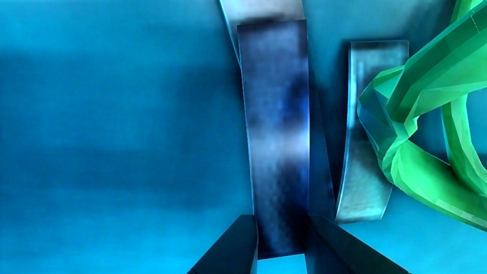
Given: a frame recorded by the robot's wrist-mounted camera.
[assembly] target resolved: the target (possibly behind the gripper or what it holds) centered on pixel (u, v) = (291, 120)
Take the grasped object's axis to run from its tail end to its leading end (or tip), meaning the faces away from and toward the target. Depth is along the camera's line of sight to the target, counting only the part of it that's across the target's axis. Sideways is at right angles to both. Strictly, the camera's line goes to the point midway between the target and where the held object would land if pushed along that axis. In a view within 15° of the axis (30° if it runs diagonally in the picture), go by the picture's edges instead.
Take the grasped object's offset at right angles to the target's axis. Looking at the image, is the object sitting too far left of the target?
Yes
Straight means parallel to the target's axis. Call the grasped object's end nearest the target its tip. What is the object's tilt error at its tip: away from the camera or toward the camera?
The tip is off by 13.4° away from the camera.
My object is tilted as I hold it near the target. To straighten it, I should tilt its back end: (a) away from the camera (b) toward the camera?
a
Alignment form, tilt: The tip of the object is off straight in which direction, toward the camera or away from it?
The tip is off straight by 13.4° away from the camera.
